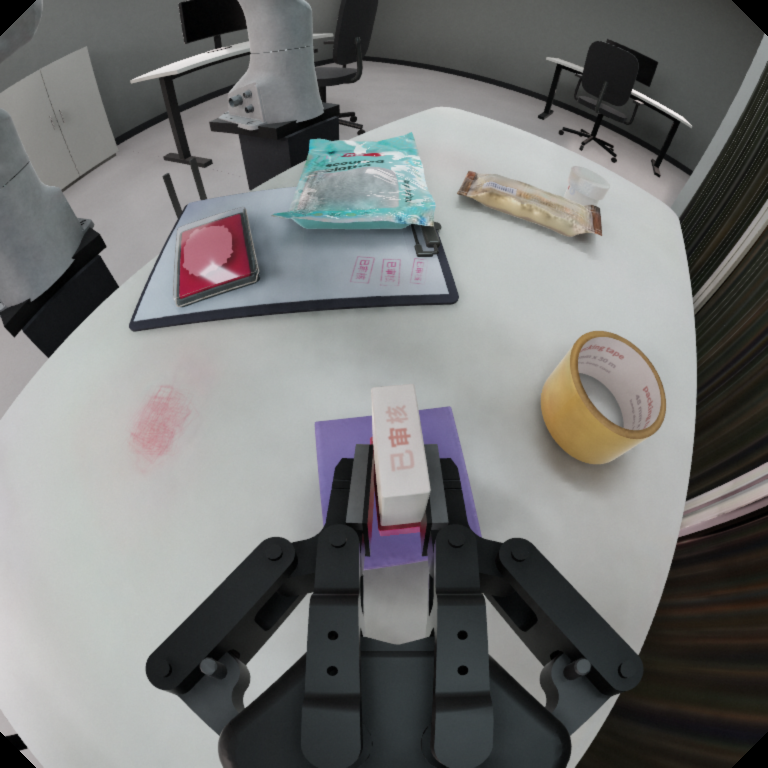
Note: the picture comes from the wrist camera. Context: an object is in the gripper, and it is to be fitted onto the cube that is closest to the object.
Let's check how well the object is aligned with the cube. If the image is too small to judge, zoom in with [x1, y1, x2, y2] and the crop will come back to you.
[180, 300, 530, 650]
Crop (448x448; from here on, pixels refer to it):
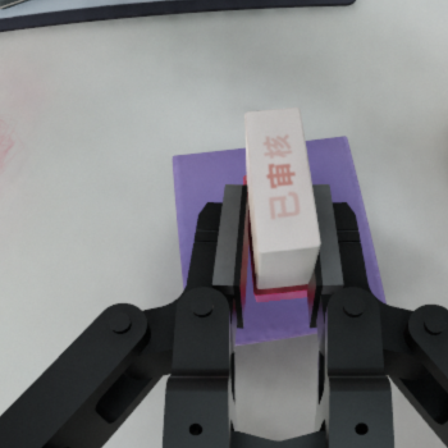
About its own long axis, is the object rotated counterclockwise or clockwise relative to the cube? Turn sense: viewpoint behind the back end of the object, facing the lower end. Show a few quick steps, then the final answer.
Across its lower end, its midline runs from (250, 247) to (302, 242)
Matched to the cube, that would run from (250, 249) to (302, 241)
So it's rolled about 3° clockwise
Answer: clockwise
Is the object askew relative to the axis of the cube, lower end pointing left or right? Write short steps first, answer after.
Lower end at (276, 245)
50 mm back along its center line: (279, 196)
If it were straight, that would be at (294, 196)
The difference has a component of 14.4 px left
At about 4.31 px/mm, that's 14.4 / 4.31 = 3.3 mm
Its back end leans asin(3.3 / 50) = 4° that way, so its lower end points right
Answer: right
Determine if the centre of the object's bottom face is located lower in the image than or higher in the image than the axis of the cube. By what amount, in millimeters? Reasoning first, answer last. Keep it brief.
Lower end at (276, 245), cube at (276, 236)
Gap along the axis ≈ 3.2 mm
Pushed straight on, it lands at (276, 247)
Its miss has a component of 11.2 px down in the image
Scale that way ≈ 2.82 px/mm
Offset = 11.2 / 2.82 = 4.0 mm
Answer: 4.0 mm lower
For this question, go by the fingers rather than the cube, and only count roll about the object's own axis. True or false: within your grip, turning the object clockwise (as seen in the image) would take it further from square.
False
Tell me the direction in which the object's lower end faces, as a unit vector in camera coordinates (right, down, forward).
[0.02, 0.51, 0.86]
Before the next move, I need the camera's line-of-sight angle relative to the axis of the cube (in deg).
15
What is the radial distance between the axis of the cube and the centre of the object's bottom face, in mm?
4.0
